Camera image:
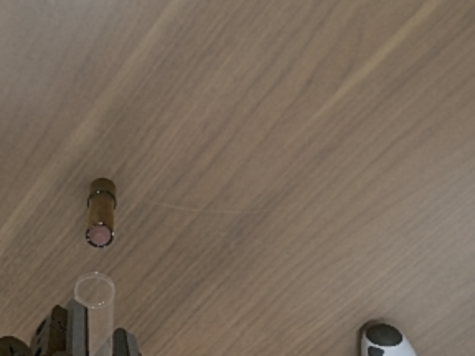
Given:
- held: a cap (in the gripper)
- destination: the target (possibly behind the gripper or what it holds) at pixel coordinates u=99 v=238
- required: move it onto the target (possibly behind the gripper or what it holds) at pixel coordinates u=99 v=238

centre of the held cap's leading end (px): [95, 288]
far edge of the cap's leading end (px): [93, 304]
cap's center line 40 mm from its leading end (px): [89, 351]
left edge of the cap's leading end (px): [75, 287]
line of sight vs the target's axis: 30°
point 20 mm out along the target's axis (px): [98, 259]
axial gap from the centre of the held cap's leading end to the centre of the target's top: 34 mm
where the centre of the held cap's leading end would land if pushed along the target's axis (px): [97, 250]
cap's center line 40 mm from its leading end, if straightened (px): [90, 350]
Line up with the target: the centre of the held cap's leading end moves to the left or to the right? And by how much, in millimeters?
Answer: 0 mm
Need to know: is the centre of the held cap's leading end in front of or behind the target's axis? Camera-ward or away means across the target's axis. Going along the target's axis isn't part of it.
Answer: behind
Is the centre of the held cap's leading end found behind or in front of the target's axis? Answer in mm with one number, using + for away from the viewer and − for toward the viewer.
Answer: 7
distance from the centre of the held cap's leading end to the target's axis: 7 mm
